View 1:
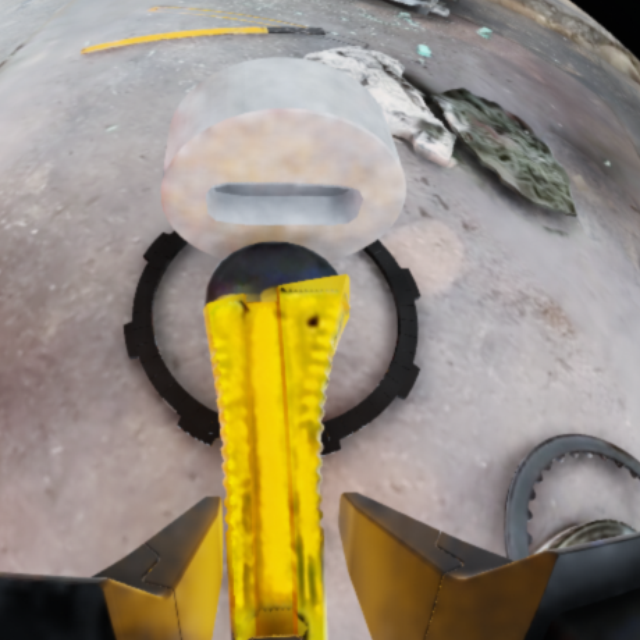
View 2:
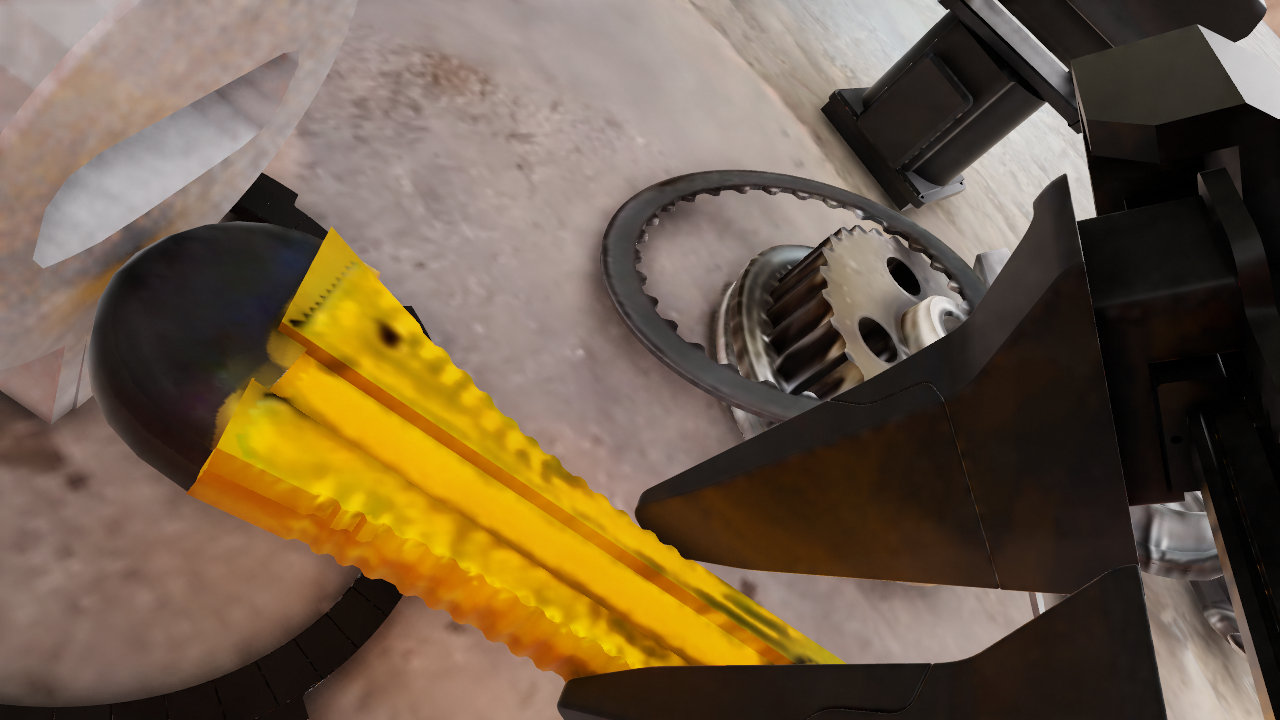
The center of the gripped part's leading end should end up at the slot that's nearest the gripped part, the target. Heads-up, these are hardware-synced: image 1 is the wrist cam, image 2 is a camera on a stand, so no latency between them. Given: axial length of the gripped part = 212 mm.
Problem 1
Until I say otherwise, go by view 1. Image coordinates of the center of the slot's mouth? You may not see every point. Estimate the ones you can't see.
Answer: (284, 205)

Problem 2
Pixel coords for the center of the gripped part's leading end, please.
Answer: (272, 248)

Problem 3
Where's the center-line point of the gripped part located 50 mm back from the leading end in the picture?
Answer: (282, 392)

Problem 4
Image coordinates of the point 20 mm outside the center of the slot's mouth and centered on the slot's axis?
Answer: (289, 261)

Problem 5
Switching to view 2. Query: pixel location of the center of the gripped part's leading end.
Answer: (132, 266)

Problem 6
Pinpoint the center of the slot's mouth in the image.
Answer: (181, 152)

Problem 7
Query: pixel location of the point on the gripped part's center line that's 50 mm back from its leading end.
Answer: (449, 473)

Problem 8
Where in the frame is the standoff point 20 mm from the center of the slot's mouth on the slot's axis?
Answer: (319, 258)

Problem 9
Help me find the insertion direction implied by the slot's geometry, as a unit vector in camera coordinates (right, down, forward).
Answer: [-0.76, -0.62, -0.18]

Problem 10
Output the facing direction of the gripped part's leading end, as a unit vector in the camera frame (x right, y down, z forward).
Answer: [-0.81, -0.57, -0.15]

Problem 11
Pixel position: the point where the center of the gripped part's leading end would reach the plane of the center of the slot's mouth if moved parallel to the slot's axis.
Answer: (129, 264)

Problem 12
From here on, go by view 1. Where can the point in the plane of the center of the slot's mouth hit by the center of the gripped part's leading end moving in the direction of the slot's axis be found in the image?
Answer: (272, 246)

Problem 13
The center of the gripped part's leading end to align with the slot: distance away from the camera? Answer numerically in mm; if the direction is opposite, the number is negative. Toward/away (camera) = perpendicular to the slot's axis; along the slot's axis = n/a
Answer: -20.5

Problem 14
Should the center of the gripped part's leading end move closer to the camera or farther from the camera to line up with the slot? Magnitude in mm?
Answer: Closer, 20.5 mm

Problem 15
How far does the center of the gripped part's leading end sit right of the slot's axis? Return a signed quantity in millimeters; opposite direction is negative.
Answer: -4.5

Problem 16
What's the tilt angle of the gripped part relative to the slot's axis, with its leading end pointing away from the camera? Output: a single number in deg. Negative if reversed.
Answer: 4.0

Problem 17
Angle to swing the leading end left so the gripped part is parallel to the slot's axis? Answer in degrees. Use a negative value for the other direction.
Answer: -1.5

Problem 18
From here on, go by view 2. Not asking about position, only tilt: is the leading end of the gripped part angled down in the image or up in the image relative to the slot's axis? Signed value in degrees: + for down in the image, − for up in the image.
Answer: 3.4

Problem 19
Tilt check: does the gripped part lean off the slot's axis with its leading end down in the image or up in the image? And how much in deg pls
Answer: Down, 3.4 degrees
